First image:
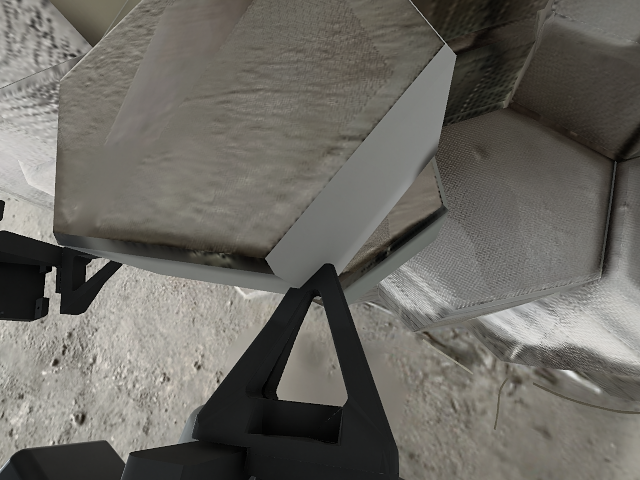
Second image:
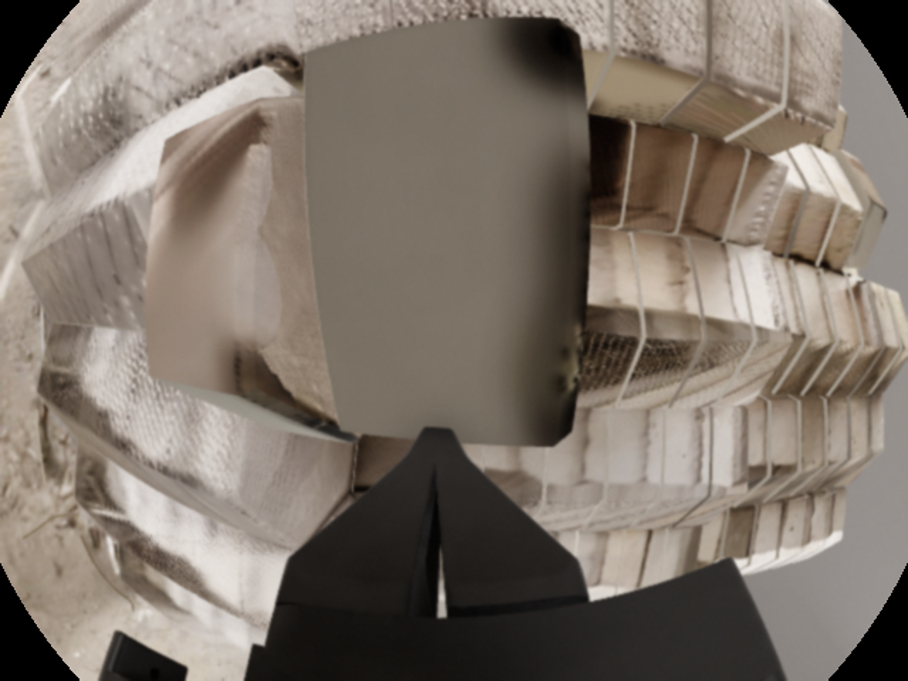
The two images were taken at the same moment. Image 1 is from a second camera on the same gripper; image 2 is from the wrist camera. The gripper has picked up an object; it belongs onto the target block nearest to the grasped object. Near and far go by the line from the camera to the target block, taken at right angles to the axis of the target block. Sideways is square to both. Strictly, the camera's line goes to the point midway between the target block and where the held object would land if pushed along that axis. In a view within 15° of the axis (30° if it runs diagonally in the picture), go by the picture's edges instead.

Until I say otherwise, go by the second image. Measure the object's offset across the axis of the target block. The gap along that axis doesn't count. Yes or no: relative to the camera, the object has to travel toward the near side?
No
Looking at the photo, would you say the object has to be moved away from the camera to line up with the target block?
Yes
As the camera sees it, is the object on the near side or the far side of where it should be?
the near side
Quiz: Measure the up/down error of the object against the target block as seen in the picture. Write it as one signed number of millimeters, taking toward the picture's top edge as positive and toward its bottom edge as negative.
+18.2 mm
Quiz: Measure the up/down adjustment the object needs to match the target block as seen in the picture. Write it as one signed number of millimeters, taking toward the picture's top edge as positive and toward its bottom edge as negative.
-18.2 mm
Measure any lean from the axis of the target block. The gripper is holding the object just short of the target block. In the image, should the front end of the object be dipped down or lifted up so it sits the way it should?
up
